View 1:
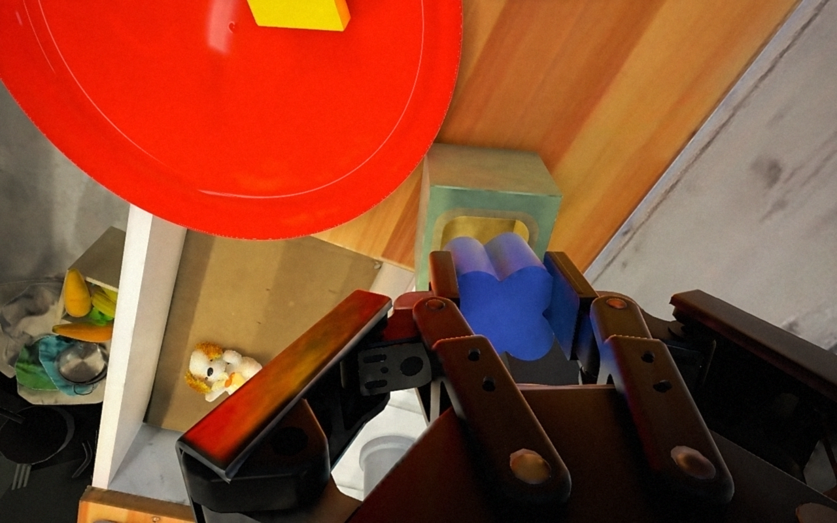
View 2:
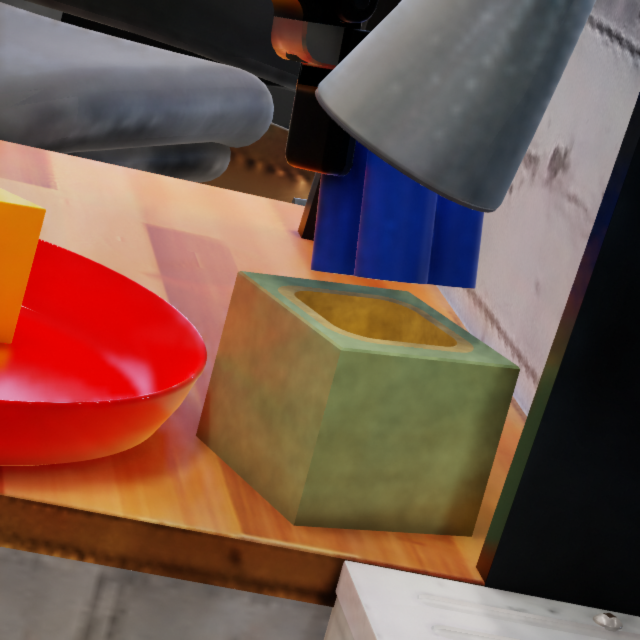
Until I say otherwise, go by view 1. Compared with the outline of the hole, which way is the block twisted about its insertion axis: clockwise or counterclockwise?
It's twisted counterclockwise.
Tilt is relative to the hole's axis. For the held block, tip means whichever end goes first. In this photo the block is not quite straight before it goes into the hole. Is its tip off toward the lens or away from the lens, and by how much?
Away from the lens, 13.9°
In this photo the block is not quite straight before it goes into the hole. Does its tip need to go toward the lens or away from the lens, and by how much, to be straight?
Toward the lens, 13.9°
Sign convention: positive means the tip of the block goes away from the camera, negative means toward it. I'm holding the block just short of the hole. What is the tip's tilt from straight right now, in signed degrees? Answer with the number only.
13.9
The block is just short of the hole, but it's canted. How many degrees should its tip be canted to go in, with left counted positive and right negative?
-3.7°
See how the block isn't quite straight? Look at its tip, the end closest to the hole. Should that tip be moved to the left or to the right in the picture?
Right
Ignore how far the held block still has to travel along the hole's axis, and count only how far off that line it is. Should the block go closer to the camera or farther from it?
Closer
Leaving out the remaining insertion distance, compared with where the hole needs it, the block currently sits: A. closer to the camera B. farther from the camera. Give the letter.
B
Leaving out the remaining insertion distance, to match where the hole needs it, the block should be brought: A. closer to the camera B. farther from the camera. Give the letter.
A
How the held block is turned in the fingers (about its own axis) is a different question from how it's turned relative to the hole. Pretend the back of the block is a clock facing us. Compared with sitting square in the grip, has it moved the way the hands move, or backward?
It has moved backward, 4.9°.
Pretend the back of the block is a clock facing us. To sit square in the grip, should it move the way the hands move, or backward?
It should move the way the hands move, 4.9°.
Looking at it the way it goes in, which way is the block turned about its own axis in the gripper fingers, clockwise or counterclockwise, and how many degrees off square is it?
4.9° counterclockwise
